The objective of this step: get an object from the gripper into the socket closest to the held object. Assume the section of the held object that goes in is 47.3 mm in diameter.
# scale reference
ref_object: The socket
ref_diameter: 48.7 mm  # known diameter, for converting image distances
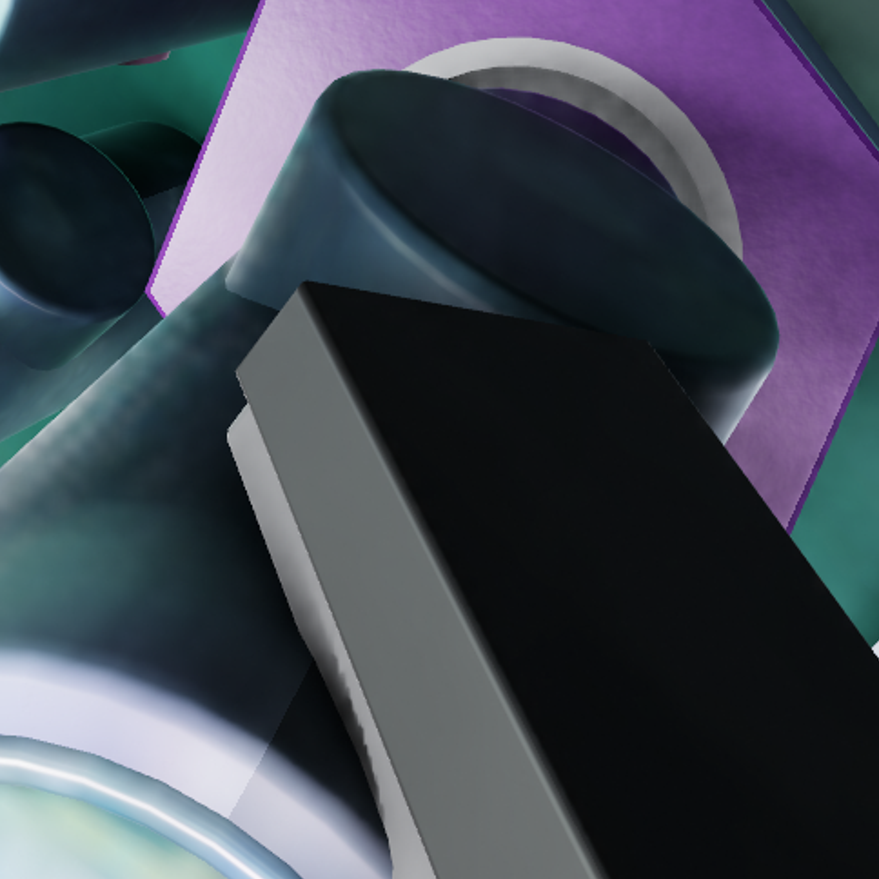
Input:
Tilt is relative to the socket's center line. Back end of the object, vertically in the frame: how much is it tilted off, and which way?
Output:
7°, down

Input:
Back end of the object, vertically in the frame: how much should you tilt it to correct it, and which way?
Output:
7°, up

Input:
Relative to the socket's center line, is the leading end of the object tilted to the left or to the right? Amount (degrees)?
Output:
Right, 3°

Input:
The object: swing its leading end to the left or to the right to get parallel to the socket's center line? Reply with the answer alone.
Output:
Left

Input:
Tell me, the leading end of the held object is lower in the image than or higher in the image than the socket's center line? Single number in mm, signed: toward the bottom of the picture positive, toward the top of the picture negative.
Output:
-0.3

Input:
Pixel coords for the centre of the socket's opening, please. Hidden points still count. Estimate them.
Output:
[518, 258]

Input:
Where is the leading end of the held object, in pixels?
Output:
[503, 280]

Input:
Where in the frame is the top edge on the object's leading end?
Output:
[498, 85]

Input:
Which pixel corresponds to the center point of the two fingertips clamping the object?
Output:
[201, 692]

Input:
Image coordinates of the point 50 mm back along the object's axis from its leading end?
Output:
[391, 490]

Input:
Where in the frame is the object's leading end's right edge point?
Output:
[705, 292]

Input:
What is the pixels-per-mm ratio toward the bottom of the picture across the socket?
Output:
7.9

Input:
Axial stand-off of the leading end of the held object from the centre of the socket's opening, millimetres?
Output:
Hard to tell when looking along the axis: probably 8 to 28 mm. A side view would settle it.

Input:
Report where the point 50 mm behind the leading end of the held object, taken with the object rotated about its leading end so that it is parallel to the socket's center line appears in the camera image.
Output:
[416, 420]

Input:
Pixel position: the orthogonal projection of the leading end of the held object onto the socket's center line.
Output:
[502, 283]

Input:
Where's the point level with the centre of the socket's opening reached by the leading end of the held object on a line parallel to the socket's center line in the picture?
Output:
[518, 255]

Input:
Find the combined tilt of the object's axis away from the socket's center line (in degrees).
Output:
8°
